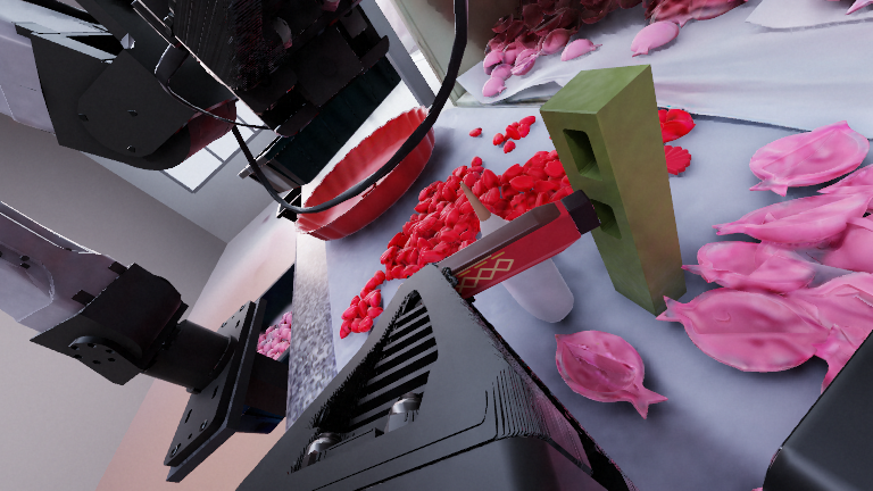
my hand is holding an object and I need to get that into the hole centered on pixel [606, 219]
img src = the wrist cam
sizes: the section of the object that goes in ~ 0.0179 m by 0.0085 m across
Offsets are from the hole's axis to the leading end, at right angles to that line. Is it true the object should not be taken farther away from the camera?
No
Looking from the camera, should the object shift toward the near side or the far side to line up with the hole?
Far side
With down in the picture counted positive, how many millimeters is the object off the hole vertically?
-6 mm
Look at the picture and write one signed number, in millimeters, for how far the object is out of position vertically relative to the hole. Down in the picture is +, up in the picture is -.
-6 mm
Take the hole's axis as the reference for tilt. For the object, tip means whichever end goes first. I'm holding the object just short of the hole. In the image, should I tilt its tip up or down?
Up
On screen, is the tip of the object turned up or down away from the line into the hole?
down
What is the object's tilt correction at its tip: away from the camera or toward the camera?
The tip needs 16° away from the camera.
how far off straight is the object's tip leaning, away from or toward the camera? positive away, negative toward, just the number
-16°
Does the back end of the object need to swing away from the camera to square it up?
No
